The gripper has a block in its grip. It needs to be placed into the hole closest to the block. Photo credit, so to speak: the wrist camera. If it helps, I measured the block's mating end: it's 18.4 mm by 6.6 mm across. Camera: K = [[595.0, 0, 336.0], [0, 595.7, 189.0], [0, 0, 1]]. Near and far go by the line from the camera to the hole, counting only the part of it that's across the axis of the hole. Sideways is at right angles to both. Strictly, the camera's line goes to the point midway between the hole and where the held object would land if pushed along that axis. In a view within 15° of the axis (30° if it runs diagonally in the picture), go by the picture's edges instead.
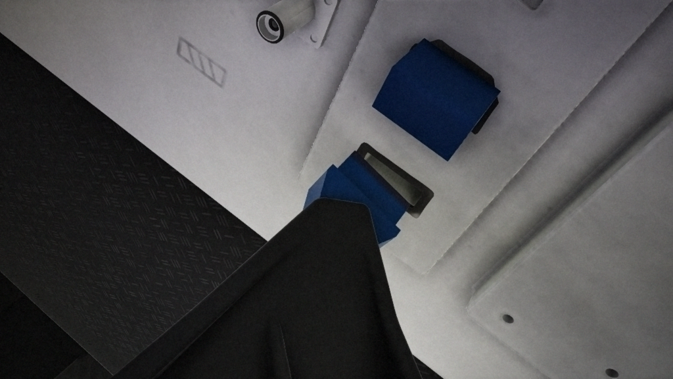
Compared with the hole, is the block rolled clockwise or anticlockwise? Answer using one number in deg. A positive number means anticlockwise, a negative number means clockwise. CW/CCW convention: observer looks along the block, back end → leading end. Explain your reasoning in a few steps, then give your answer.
Across its leading end, its midline runs from [348, 156] to [403, 210]
Matched to the hole, that would run from [345, 161] to [406, 206]
So it's rolled about 12° clockwise
=> -12
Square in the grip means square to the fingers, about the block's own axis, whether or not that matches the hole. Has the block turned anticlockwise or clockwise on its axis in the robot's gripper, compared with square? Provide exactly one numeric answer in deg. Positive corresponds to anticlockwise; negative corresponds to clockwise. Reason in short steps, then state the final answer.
Across its leading end, its midline runs from [348, 156] to [403, 210]
Square in the fingers, that would run from [346, 159] to [405, 208]
So it's rolled about 6° clockwise
=> -6
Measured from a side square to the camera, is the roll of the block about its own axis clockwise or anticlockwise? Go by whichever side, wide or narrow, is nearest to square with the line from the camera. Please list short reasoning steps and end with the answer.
Across its leading end, its midline runs from [348, 156] to [403, 210]
Square to the camera, that would run from [346, 158] to [405, 209]
So it's rolled about 5° clockwise
=> Clockwise
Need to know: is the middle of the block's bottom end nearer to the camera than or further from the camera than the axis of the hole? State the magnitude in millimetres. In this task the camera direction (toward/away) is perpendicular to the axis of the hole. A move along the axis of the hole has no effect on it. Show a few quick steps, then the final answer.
Leading end at [375, 183], hole at [390, 180]
Gap along the axis ≈ 19.6 mm
Pushed straight in, it lands at [411, 143]
Its miss has a component of 42.2 px nearer to the camera
Scale that way ≈ 2.73 px/mm
Offset = 42.2 / 2.73 = 15.5 mm
=> 15.5 mm nearer
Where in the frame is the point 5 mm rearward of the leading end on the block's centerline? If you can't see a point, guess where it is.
[365, 195]
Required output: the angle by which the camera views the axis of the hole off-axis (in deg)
45
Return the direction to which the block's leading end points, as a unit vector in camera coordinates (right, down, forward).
[0.51, -0.55, 0.67]
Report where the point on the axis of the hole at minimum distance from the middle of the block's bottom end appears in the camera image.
[355, 221]
